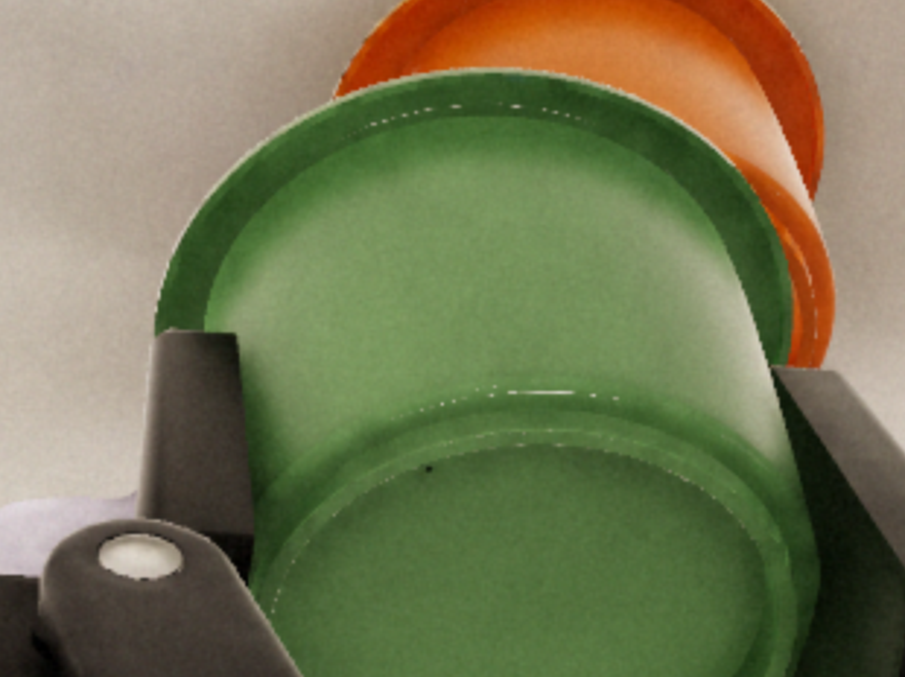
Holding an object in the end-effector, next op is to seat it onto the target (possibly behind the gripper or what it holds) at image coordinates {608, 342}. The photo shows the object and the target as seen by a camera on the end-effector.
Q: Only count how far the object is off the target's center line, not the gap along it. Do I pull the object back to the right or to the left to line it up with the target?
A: right

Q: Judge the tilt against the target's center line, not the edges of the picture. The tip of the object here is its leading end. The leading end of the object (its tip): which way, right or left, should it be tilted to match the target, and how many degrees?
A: Right, 2°

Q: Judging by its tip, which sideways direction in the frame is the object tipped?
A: Left

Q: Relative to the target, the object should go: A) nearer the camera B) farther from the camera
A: B

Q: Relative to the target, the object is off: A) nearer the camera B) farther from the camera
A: A
